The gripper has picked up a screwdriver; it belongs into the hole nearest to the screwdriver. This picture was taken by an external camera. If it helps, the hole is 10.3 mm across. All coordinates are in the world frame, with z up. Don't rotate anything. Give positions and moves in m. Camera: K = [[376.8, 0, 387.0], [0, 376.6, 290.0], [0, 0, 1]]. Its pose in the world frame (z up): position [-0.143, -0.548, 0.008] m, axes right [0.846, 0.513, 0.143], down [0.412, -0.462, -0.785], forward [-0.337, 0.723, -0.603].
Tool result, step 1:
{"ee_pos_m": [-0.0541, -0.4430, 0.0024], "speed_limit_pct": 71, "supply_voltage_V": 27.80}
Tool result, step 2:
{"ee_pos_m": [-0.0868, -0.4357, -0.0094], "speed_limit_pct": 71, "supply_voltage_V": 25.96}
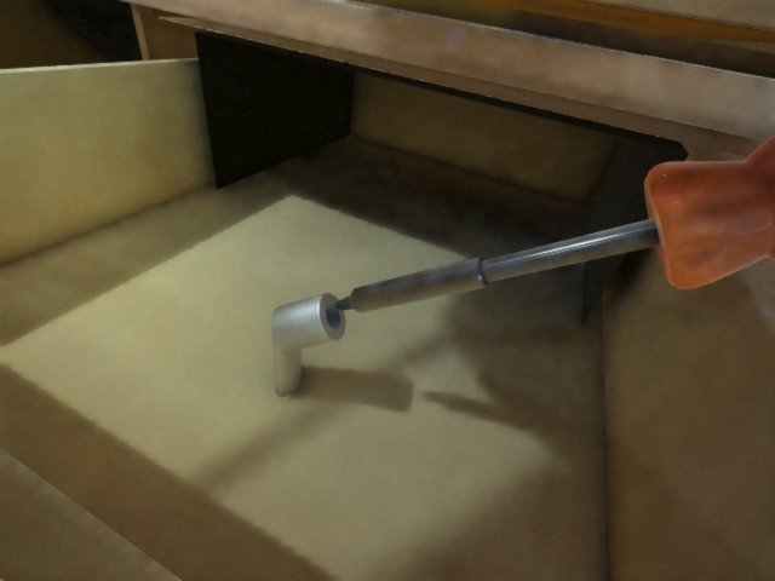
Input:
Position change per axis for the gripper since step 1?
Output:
[-0.0327, 0.0073, -0.0118]
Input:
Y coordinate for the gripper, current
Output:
-0.4357 m
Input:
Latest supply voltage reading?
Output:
25.96 V
